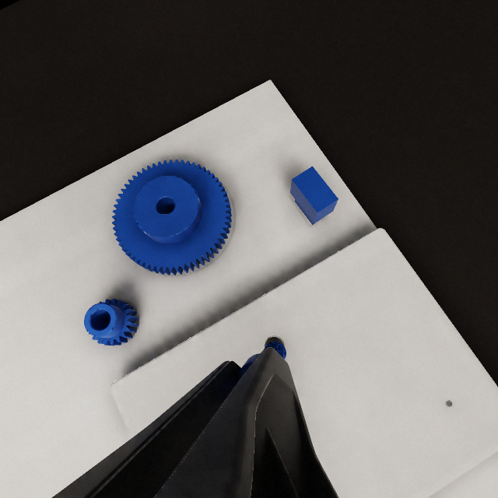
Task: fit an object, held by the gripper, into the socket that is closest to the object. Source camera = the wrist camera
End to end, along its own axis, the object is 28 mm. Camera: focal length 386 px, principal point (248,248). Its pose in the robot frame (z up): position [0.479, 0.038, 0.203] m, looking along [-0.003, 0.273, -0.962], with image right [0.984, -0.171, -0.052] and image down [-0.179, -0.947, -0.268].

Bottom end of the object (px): (275,352)
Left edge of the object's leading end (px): (264,351)
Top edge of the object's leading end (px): (274,341)
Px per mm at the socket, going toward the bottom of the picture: 2.2
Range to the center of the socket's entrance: 18.3 cm
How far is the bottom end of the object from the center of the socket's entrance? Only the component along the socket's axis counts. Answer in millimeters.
Can't tell exactly from nearly end-on: probably 32 to 51 mm. A look from the side would help.
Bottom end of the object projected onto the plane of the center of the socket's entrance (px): (274,352)
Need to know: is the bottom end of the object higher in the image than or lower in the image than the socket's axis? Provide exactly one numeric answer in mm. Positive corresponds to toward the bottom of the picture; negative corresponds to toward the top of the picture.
3.3
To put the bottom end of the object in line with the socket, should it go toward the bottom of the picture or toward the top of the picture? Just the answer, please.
Up
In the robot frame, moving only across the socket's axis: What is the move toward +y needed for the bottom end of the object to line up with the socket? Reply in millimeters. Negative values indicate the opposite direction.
3.3
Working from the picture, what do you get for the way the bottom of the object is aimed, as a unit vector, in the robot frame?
[0.26, 0.28, -0.92]
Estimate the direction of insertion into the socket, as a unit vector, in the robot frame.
[0.00, 0.00, -1.00]
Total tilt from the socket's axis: 22°
